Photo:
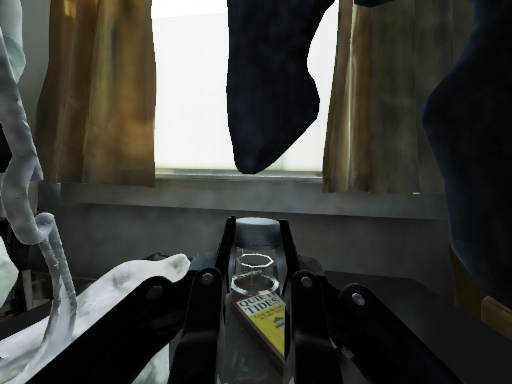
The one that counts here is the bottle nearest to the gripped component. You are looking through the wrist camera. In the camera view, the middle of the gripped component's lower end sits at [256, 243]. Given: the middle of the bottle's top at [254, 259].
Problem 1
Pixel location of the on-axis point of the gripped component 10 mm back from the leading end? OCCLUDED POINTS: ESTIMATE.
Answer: [257, 227]
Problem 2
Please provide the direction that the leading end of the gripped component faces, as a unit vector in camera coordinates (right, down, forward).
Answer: [-0.05, 1.00, -0.01]
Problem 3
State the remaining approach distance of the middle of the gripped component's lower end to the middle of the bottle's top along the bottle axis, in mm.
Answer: 10 mm
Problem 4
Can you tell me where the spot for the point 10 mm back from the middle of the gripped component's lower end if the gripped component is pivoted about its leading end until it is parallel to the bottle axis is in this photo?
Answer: [257, 227]
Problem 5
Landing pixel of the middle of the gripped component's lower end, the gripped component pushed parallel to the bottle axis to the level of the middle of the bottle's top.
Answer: [255, 259]
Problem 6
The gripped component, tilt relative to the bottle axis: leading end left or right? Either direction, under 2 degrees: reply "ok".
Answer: ok
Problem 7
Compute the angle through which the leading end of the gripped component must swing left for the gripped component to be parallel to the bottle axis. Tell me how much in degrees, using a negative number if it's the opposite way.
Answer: 0
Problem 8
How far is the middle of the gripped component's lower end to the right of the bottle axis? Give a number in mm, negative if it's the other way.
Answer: 1
